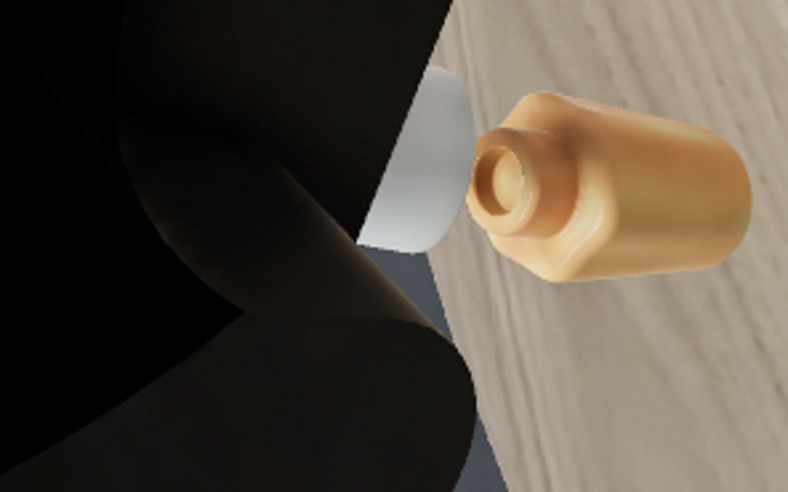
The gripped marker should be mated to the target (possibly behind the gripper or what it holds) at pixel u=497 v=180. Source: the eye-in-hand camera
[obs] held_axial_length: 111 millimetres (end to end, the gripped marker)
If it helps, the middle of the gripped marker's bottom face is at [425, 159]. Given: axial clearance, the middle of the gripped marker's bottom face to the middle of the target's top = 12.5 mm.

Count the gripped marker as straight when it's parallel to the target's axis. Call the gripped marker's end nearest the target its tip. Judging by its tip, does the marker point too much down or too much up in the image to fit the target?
down

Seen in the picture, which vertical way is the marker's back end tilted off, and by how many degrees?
Up, 5.8°

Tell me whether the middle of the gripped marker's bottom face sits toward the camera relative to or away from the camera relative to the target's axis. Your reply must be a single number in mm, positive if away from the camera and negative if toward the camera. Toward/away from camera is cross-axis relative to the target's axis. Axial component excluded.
-3.5
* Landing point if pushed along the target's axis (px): [523, 168]
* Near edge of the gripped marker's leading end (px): [476, 161]

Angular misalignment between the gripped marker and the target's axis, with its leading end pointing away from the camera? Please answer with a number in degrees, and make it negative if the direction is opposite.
-10.0

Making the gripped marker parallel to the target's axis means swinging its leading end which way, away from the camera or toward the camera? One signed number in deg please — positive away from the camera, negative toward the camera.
10.0
